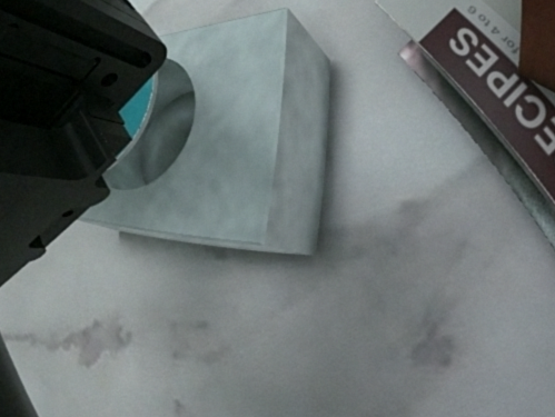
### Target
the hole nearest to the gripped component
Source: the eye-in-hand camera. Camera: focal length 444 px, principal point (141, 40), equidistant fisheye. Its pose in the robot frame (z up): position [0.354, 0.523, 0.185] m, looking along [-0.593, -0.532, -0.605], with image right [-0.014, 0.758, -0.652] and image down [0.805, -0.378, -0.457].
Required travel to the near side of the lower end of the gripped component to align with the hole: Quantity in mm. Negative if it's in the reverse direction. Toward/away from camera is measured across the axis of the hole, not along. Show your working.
Leading end at (102, 103), hole at (136, 121)
Gap along the axis ≈ 21.4 mm
Pushed straight in, it lands at (135, 120)
Its miss has a component of 1.1 px to the far side
Scale that way ≈ 1.49 px/mm
Offset = 1.1 / 1.49 = 0.7 mm
So: +0.7
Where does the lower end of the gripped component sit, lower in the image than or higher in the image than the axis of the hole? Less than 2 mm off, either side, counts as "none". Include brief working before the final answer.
Leading end at (102, 103), hole at (136, 121)
Gap along the axis ≈ 21.4 mm
Pushed straight in, it lands at (135, 120)
Its miss has a component of 0.0 px toward the top of the picture
Scale that way ≈ 2.22 px/mm
Offset = 0.0 / 2.22 = 0.0 mm
So: none
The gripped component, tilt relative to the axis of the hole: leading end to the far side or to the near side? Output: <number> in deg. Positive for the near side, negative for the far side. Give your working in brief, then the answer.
If it were straight, the gripped component would be seen about 53° from end-on
It's seen about 55° from end-on
Its back end leans 55 - 53 = 2° to the far side, so its leading end points to the near side
So: +2
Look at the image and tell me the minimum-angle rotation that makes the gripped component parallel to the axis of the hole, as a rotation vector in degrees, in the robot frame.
[-3, -1, 0]
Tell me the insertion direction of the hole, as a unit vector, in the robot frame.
[0.00, 0.00, -1.00]
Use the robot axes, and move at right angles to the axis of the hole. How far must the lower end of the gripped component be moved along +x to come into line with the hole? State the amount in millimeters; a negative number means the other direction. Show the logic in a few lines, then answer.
Move toward the bottom of the picture ≈ 0.0 mm, along [0.81, -0.59, 0.00]
Move to the far side ≈ -0.7 mm, along [-0.59, -0.81, 0.00]
x: 0.0 × 0.81 + -0.7 × -0.59 = 0.4 mm
So: +0.4
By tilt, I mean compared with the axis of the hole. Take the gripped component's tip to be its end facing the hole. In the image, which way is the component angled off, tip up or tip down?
Tip up
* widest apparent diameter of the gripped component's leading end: 150 px
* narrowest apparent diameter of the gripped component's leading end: 88 px
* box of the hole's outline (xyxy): [87, 57, 195, 189]
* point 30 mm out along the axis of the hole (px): (88, 95)
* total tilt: 3°
